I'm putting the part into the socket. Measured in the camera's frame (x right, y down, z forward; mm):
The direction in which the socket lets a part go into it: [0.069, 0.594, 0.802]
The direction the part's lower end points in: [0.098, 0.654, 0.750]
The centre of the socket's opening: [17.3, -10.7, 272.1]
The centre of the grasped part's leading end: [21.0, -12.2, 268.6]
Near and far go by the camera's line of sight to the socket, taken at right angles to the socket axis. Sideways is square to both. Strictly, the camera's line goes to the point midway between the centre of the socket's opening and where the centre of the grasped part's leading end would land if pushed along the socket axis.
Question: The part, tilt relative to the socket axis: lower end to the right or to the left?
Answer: right
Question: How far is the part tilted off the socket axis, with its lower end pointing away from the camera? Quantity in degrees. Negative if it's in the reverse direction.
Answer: -4
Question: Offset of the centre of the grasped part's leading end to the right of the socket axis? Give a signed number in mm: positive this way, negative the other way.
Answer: 4.0
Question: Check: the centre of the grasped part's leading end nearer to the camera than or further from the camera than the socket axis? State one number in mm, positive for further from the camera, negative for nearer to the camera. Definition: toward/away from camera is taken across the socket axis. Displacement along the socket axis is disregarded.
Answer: -0.8
